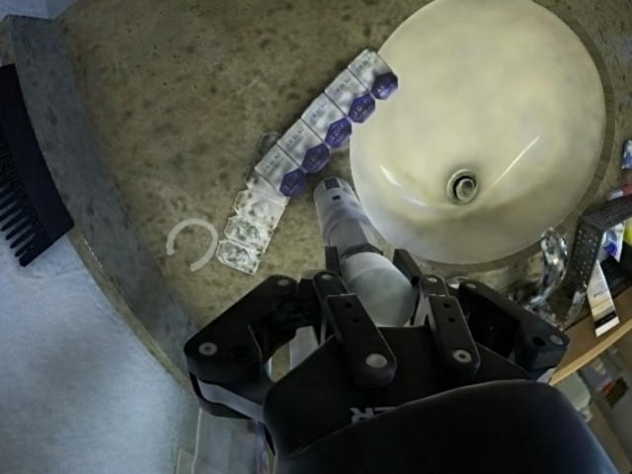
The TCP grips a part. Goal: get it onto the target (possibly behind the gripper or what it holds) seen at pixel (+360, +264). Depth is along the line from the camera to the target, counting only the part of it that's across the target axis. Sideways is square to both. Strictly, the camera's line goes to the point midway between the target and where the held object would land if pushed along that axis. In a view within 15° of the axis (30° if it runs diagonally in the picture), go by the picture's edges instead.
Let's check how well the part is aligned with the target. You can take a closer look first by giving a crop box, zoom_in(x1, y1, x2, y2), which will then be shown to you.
zoom_in(280, 200, 450, 370)
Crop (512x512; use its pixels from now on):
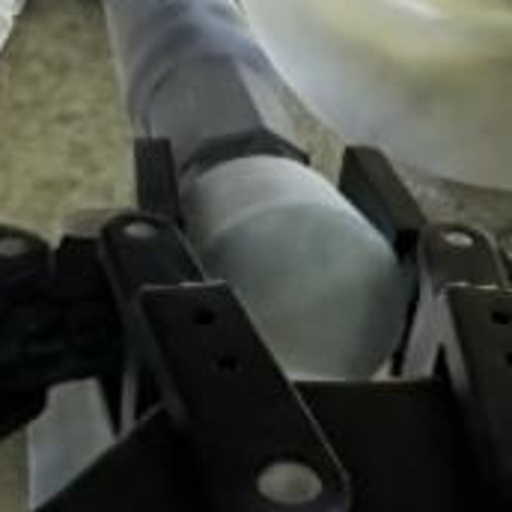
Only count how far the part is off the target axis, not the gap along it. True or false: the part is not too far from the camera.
False
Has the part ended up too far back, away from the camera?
Yes
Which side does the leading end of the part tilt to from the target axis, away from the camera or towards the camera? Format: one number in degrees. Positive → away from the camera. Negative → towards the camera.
+21
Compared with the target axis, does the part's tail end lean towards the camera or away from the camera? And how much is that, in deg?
21° towards
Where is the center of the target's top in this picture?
(241, 193)
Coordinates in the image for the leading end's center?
(257, 244)
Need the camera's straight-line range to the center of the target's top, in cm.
17.5 cm
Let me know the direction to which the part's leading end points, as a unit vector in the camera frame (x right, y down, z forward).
[0.01, -0.14, 0.99]
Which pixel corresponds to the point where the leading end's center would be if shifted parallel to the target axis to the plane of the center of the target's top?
(242, 202)
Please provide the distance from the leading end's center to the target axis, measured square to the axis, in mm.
2.3
